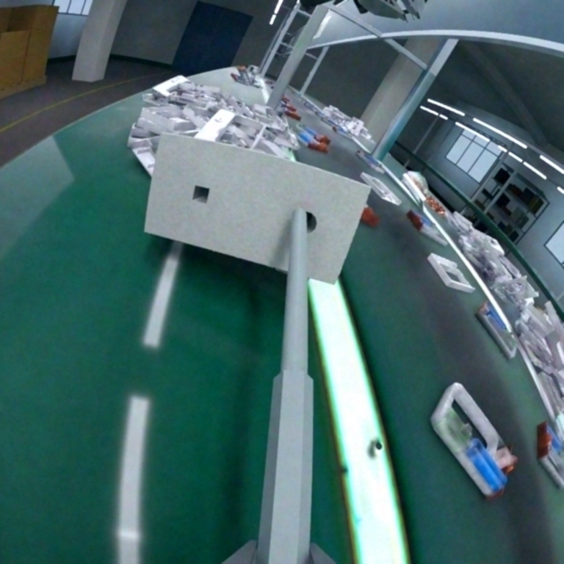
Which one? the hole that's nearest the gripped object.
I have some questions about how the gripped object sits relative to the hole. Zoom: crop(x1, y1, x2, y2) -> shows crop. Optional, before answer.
crop(250, 160, 350, 260)
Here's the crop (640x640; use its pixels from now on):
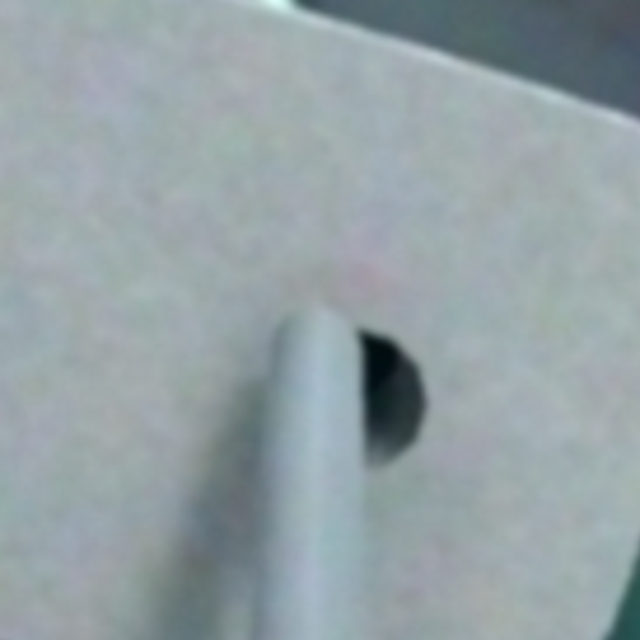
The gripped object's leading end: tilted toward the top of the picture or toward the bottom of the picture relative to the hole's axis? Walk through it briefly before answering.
Leading end at [315, 347]
30 mm back along its center line: [309, 563]
If it were straight, that would be at [323, 432]
The difference has a component of 137.3 px toward the bottom of the picture
At about 15.56 px/mm, that's 137.3 / 15.56 = 8.8 mm
Its back end leans asin(8.8 / 30) = 17° that way, so its leading end points toward the top of the picture
Answer: Up
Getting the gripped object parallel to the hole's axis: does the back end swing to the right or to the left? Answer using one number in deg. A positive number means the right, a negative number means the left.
1
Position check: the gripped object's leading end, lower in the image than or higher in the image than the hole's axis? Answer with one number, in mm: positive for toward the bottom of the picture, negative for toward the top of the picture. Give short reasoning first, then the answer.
Leading end at [315, 347], hole at [353, 401]
Gap along the axis ≈ 6.9 mm
Pushed straight in, it lands at [313, 332]
Its miss has a component of 68.2 px toward the top of the picture
Scale that way ≈ 12.04 px/mm
Offset = 68.2 / 12.04 = 5.7 mm
Answer: -5.7
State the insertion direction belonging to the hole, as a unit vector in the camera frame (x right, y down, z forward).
[0.04, -0.40, 0.91]
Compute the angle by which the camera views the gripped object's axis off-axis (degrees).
27
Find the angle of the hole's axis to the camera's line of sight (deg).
12
